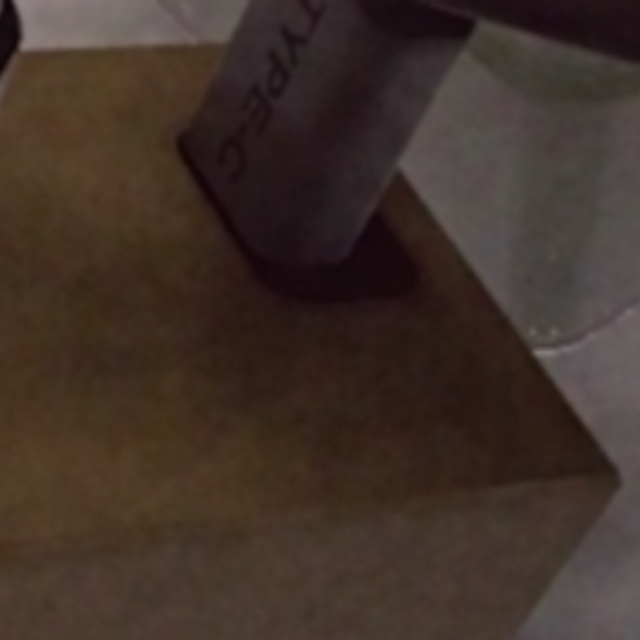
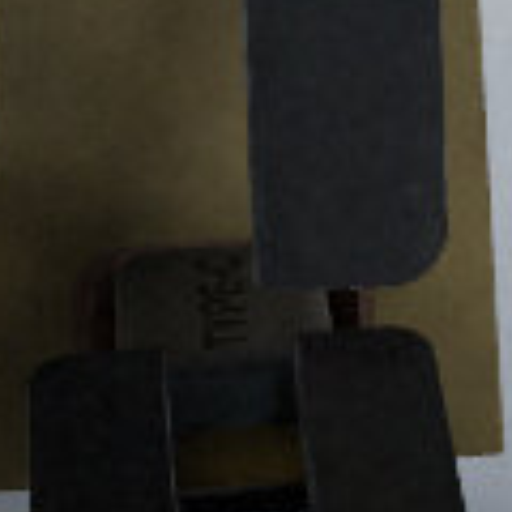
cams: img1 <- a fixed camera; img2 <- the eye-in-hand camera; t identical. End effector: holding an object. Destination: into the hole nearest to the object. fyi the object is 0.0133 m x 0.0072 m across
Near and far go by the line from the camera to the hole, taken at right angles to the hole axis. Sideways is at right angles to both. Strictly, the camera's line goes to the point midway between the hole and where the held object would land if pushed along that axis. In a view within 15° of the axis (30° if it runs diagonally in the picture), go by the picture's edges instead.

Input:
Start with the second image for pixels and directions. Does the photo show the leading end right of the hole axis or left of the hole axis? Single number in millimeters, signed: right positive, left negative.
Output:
-0.2
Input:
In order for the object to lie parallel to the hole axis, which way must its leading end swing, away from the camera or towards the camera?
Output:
Away
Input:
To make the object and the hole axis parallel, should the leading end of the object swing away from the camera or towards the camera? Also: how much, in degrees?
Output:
Away, 3.7 degrees
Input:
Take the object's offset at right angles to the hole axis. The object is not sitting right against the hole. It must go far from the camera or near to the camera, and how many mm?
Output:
Far from the camera, by 3.2 mm.
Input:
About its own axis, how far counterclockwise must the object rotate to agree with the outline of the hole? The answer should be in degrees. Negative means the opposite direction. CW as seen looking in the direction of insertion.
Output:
0.2
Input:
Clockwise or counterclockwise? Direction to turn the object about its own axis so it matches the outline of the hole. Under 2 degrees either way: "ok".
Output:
ok
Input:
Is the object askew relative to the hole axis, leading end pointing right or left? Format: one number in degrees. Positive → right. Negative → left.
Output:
0.0
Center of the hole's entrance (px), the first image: [295, 209]
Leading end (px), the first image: [263, 195]
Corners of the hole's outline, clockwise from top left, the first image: [160, 126], [312, 118], [437, 295], [276, 308]
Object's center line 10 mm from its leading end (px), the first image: [334, 59]
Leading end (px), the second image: [218, 297]
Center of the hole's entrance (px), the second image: [225, 334]
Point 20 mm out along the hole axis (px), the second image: [241, 470]
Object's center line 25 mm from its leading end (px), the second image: [241, 495]
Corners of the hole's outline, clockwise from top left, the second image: [84, 259], [355, 239], [366, 408], [97, 428]
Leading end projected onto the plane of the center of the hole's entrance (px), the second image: [217, 287]
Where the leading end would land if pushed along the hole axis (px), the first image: [254, 214]
